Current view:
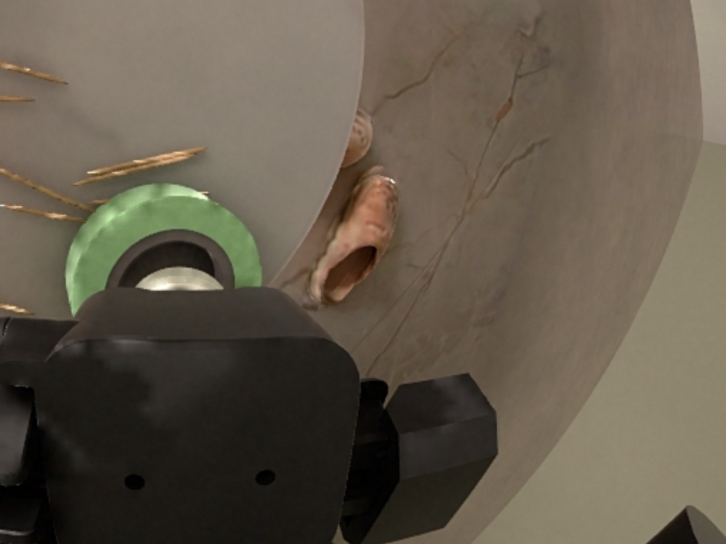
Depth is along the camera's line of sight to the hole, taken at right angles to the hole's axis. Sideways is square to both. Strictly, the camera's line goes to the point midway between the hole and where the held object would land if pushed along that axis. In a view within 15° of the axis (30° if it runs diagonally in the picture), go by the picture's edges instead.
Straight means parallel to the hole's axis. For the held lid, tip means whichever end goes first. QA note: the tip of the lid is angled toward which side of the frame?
Right
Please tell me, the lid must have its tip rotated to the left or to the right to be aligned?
To the left.
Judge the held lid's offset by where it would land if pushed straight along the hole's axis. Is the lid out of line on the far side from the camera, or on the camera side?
On the far side from the camera, 5 mm.
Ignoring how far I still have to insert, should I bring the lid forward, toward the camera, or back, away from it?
I should bring it forward.
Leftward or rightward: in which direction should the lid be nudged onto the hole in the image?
Rightward
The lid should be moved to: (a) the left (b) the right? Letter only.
b
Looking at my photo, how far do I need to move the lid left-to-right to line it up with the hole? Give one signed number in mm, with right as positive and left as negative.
+3 mm
